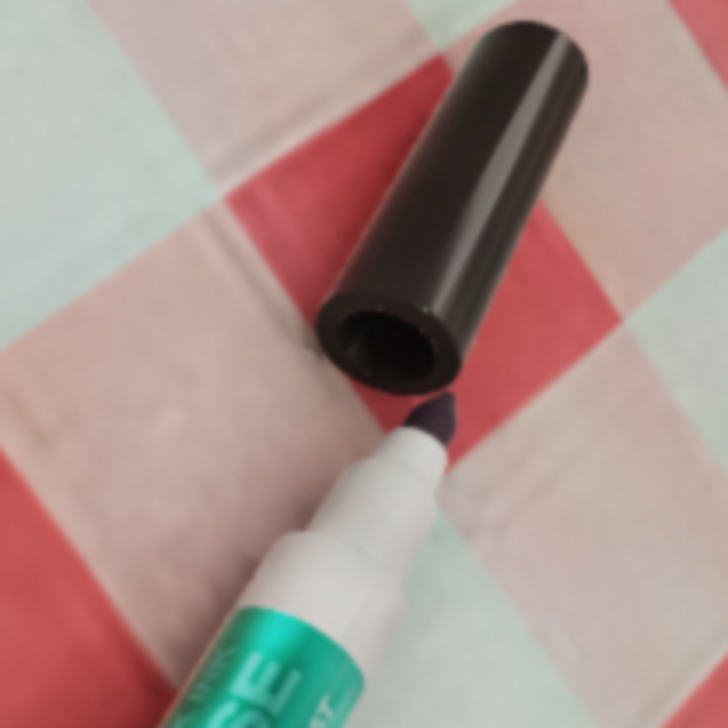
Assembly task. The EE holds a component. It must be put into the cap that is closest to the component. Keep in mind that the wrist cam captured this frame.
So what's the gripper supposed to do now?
Tilt the component's back end 3.8 degrees right and 2.3 degrees away from the camera, pivoting on its leading end. Move the component 8 mm left. Then slide it straight in.
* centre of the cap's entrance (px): (385, 347)
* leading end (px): (449, 394)
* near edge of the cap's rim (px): (398, 317)
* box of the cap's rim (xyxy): [336, 311, 435, 381]
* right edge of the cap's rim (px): (433, 368)
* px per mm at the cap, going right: 9.4
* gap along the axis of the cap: 1 mm
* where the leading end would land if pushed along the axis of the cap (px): (452, 388)
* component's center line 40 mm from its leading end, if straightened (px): (297, 704)
